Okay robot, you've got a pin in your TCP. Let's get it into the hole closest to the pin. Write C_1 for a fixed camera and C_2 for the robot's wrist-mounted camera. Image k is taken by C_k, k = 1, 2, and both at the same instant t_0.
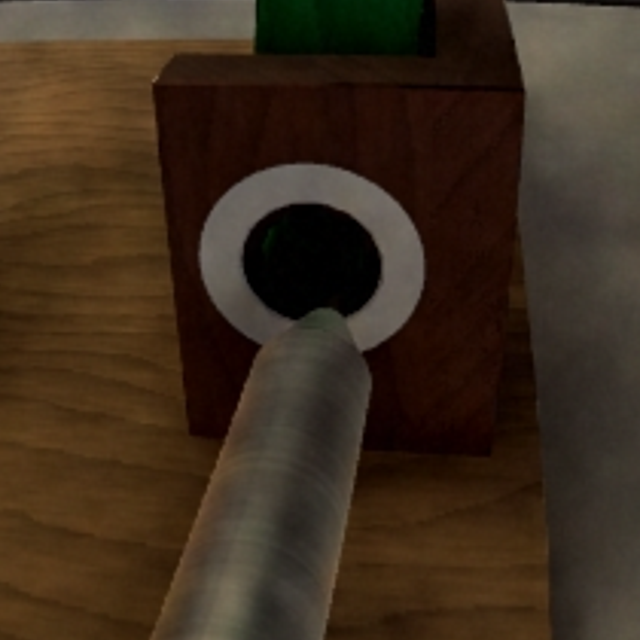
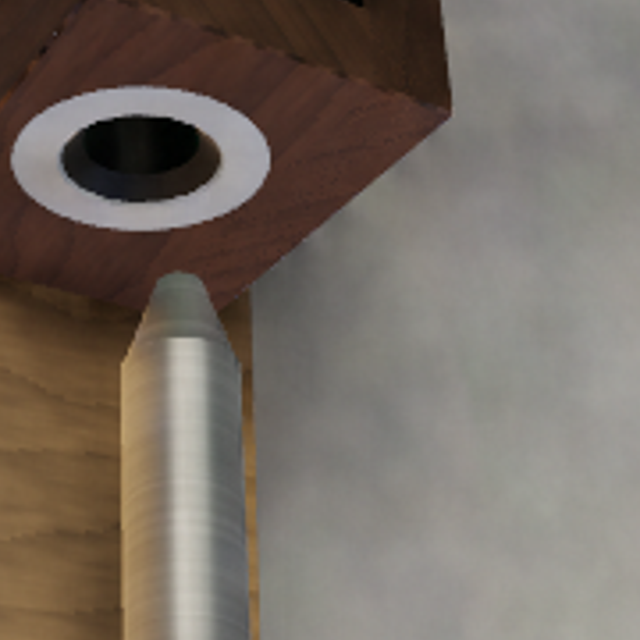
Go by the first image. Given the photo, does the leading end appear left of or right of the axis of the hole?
right

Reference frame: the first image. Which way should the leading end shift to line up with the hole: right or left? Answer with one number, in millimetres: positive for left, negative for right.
2

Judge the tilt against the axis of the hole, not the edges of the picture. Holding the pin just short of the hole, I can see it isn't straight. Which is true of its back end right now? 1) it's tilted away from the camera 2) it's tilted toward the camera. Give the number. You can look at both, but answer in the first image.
2

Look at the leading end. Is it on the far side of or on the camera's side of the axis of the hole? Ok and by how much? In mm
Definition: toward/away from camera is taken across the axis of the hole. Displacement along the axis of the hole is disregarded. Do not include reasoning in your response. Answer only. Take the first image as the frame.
2 mm to the camera's side

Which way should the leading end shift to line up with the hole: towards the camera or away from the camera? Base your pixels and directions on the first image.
away

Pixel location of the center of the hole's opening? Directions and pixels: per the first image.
(310, 265)

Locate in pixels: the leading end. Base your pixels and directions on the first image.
(325, 325)

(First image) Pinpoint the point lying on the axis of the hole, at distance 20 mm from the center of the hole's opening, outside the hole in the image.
(278, 403)

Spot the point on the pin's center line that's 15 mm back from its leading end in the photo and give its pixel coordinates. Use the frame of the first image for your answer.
(295, 438)

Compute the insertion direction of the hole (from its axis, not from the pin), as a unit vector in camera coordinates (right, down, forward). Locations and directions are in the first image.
[0.20, -0.48, 0.85]

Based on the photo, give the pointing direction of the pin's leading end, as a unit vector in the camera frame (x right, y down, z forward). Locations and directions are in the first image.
[0.23, -0.42, 0.88]

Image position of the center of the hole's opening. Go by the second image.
(140, 160)

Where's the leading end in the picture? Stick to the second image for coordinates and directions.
(178, 282)

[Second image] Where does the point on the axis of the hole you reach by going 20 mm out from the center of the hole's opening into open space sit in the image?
(140, 380)

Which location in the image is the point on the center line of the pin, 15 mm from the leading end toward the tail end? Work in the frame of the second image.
(182, 452)

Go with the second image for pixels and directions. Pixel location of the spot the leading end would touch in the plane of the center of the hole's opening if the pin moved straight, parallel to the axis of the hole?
(177, 160)

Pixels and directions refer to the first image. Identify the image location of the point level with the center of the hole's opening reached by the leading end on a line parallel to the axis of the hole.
(338, 253)

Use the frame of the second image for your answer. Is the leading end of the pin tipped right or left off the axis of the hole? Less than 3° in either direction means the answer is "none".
none
